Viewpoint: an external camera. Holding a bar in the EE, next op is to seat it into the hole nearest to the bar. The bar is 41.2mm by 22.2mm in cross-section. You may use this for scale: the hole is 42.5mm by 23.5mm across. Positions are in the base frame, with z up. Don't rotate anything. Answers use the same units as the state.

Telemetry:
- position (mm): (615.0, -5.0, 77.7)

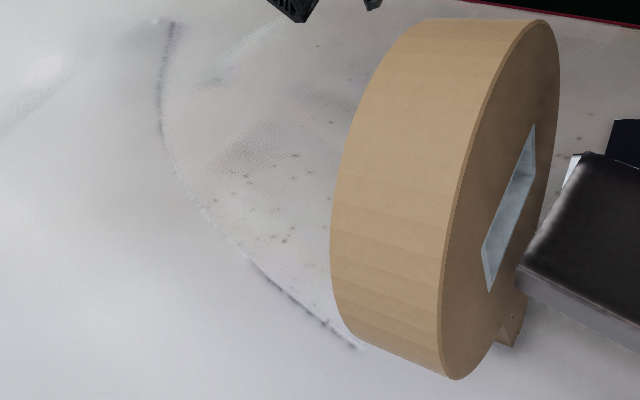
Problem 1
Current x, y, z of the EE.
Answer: (615.0, -5.0, 77.7)

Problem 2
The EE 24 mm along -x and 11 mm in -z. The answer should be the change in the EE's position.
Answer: (-24.0, 0.0, -11.0)
